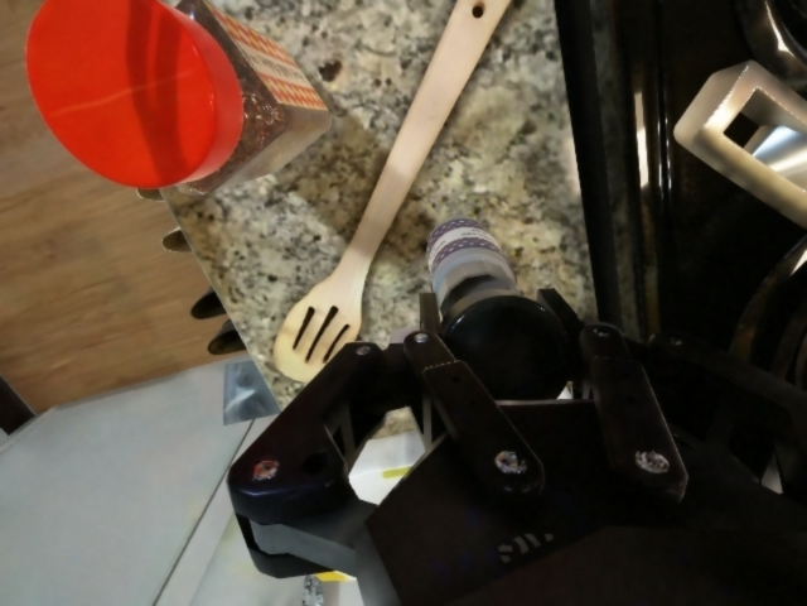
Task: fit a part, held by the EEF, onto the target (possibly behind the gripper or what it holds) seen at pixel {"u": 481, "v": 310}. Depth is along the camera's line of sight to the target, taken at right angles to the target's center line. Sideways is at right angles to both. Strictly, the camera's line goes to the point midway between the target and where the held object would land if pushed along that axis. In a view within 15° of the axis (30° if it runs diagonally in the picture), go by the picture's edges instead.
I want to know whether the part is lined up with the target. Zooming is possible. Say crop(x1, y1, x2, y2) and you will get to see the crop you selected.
crop(420, 230, 630, 440)
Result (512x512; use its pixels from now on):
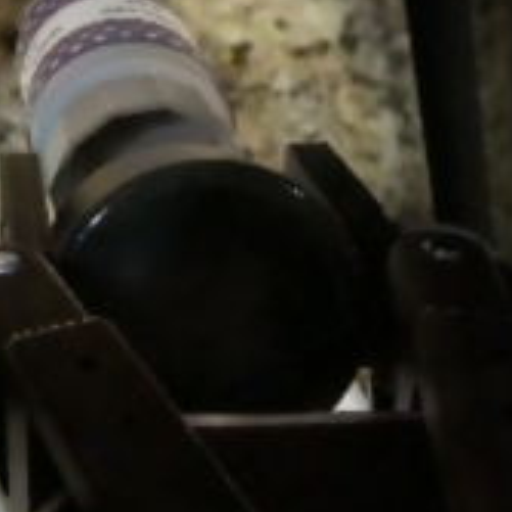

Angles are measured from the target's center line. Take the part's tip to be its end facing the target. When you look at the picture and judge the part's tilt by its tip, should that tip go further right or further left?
The tip should go further right.

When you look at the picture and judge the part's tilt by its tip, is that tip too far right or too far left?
The tip is too far left.

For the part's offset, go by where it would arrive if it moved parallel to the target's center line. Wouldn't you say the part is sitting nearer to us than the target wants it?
Yes

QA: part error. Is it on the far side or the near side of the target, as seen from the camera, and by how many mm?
Near side, 2.7 mm

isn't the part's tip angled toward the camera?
no

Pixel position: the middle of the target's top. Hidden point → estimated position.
(149, 195)

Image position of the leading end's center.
(177, 280)

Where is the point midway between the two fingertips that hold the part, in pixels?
(157, 194)

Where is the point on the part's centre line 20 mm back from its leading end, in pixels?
(206, 318)

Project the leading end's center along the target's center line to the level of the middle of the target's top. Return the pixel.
(143, 184)

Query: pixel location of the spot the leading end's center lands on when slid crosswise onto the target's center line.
(185, 293)
